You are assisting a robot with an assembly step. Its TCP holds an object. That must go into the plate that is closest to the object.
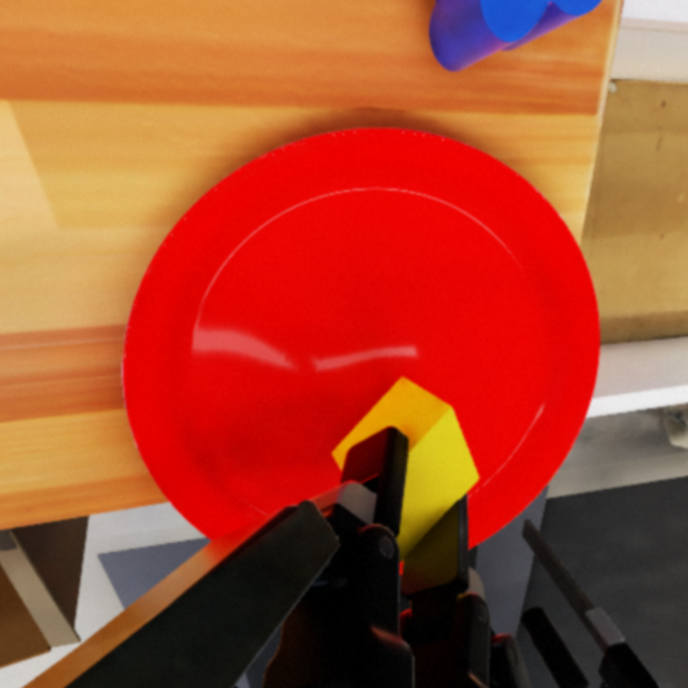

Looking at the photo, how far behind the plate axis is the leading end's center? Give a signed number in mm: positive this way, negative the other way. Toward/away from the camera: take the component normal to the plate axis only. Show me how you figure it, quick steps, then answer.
Leading end at (382, 444), plate at (393, 415)
Gap along the axis ≈ 8.0 mm
Pushed straight in, it lands at (377, 434)
Its miss has a component of 10.6 px away from the viewer
Scale that way ≈ 2.17 px/mm
Offset = 10.6 / 2.17 = 4.9 mm
Answer: 4.9
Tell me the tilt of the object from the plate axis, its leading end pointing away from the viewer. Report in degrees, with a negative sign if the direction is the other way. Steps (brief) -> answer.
If it were straight, the object would be seen about 33° from end-on
It's seen about 29° from end-on
Its rear end leans 33 - 29 = 4° toward the viewer, so its leading end points away from the viewer
Answer: 4
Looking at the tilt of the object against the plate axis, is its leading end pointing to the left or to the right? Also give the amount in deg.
10° left
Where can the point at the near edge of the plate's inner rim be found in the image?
(277, 154)
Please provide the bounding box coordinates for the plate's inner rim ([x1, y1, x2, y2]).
[128, 134, 597, 579]
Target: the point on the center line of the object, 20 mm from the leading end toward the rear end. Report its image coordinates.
(400, 464)
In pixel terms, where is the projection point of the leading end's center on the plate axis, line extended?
(398, 425)
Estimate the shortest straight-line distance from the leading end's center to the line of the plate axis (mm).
10.0
